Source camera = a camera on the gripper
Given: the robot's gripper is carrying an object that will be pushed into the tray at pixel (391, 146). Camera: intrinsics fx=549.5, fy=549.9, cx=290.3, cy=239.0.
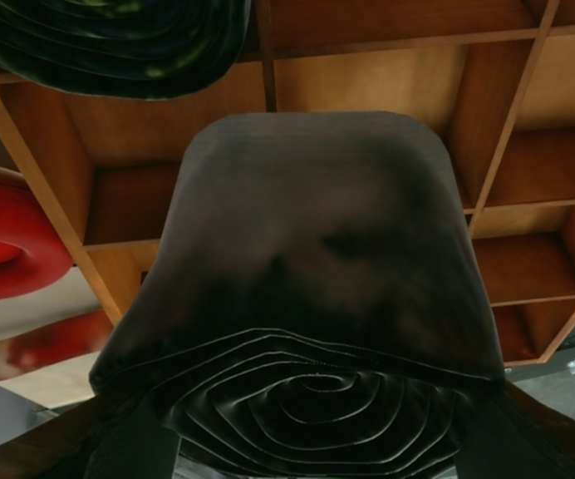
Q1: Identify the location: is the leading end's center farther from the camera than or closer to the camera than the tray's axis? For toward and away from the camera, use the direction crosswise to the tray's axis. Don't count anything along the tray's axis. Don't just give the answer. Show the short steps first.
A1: Leading end at (313, 217), tray at (391, 146)
Gap along the axis ≈ 33.1 mm
Pushed straight in, it lands at (302, 146)
Its miss has a component of 22.2 px closer to the camera
Scale that way ≈ 2.01 px/mm
Offset = 22.2 / 2.01 = 11.0 mm
So: Closer
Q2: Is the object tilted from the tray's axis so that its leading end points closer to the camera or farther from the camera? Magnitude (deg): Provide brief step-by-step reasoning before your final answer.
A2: If it were straight, the object would be seen about 51° from end-on
It's seen about 45° from end-on
Its tail end leans 51 - 45 = 6° closer to the camera, so its leading end points farther from the camera
So: Farther, 6°
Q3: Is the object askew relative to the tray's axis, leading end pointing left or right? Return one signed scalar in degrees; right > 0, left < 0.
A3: +6
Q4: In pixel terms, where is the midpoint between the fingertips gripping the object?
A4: (316, 349)
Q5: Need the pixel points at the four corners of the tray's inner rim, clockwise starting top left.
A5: (272, 59), (536, 36), (475, 208), (285, 227)
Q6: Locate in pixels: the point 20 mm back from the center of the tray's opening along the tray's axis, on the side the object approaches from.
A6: (403, 187)
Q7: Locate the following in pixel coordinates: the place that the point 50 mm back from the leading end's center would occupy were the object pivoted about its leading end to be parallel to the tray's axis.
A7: (336, 363)
